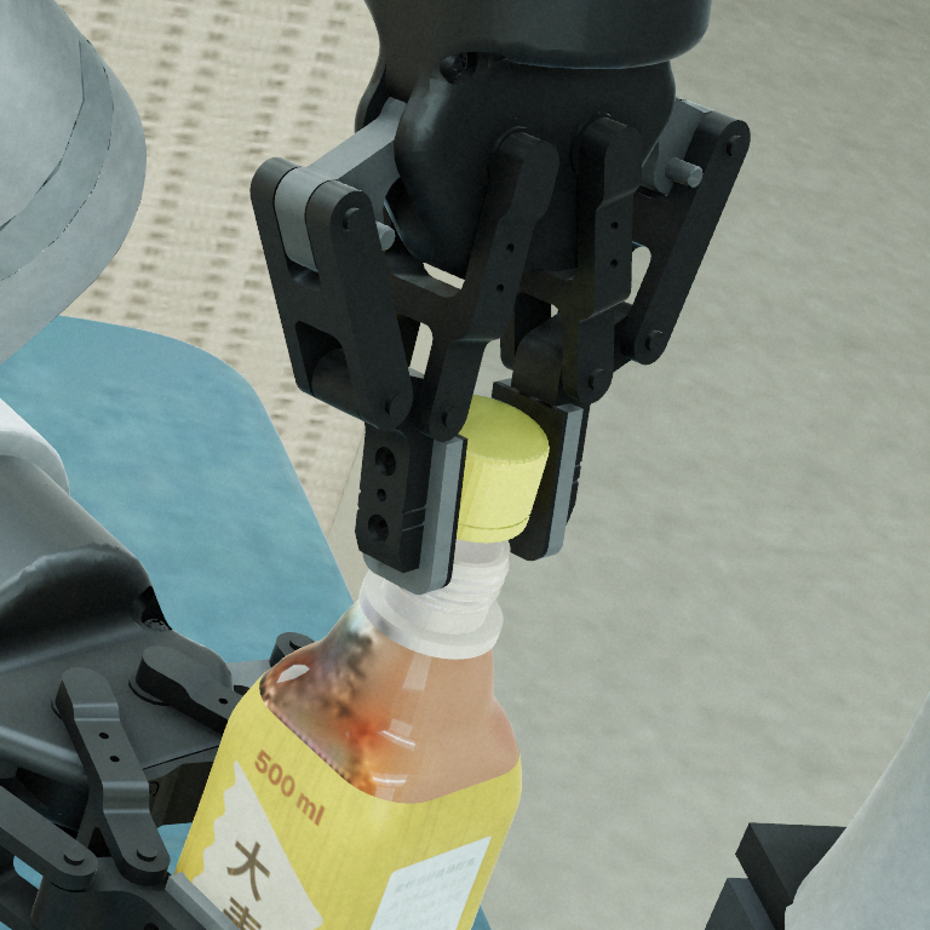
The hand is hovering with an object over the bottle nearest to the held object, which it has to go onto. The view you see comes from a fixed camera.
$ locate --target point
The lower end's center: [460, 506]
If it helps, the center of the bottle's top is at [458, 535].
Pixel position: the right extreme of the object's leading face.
[525, 527]

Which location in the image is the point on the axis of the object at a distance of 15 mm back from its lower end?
[477, 450]

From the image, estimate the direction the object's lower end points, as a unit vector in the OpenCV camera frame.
[-0.26, 0.83, 0.49]

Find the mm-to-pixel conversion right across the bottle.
4.4

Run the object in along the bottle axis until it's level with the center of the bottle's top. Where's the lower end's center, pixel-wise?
[451, 530]

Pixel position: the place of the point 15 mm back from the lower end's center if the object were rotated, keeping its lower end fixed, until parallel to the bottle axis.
[480, 451]

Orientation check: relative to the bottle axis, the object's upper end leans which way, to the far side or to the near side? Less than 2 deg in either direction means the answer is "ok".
ok

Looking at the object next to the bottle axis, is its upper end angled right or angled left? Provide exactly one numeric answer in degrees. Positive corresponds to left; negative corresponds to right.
2
